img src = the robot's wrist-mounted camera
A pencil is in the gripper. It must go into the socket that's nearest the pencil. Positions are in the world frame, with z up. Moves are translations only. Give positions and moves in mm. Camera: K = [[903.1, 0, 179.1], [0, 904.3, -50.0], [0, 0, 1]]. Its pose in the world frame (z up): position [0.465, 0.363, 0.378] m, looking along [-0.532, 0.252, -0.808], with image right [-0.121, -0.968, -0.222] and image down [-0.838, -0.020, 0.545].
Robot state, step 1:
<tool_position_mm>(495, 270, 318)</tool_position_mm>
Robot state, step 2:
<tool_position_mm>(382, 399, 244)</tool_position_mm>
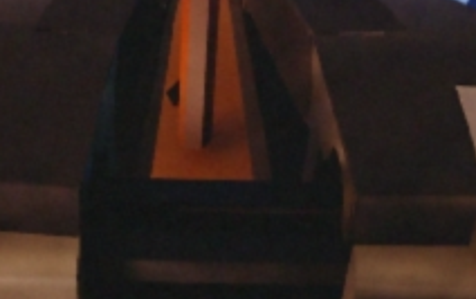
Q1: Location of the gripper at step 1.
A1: (495, 270, 318)
